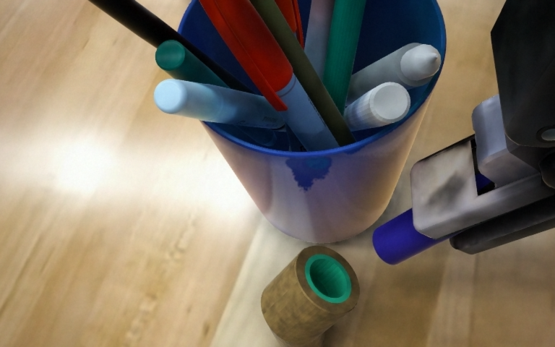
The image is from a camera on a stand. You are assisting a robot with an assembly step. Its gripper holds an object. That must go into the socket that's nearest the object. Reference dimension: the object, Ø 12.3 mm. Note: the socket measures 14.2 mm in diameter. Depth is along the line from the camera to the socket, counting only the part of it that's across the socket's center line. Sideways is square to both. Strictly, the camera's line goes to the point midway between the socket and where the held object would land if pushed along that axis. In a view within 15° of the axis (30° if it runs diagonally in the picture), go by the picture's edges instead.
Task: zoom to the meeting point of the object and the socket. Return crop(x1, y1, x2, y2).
crop(240, 157, 430, 347)
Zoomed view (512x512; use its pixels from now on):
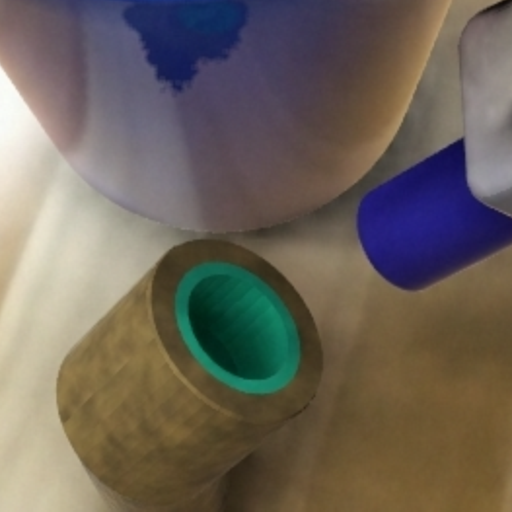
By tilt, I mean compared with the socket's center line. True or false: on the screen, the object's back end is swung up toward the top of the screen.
False
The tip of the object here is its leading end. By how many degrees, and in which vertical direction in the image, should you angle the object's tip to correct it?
10° down
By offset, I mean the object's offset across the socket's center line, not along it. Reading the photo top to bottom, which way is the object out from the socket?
Toward the bottom
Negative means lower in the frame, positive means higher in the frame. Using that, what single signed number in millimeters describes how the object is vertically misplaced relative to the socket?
-5 mm
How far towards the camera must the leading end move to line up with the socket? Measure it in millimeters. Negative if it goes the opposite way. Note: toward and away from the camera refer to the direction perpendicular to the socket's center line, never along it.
3
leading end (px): (394, 242)
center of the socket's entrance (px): (238, 326)
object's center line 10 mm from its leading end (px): (460, 205)
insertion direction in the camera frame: [-0.48, 0.59, 0.65]
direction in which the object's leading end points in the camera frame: [-0.60, 0.47, 0.65]
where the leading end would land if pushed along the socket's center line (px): (275, 344)
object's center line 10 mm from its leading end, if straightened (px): (450, 194)
